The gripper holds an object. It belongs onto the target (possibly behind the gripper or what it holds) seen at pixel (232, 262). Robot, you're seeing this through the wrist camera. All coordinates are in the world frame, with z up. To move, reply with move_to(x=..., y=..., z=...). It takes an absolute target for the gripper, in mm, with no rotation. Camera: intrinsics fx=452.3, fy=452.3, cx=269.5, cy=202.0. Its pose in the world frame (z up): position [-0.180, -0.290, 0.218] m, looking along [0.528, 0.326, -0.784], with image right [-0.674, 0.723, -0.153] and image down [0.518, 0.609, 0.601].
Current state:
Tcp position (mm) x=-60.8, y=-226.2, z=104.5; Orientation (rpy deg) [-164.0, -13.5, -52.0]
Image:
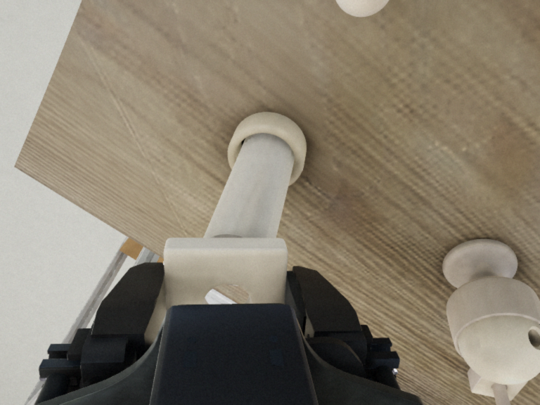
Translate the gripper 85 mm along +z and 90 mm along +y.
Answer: move_to(x=-60.8, y=-136.2, z=189.5)

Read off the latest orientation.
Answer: [-164.0, -13.5, -52.0]
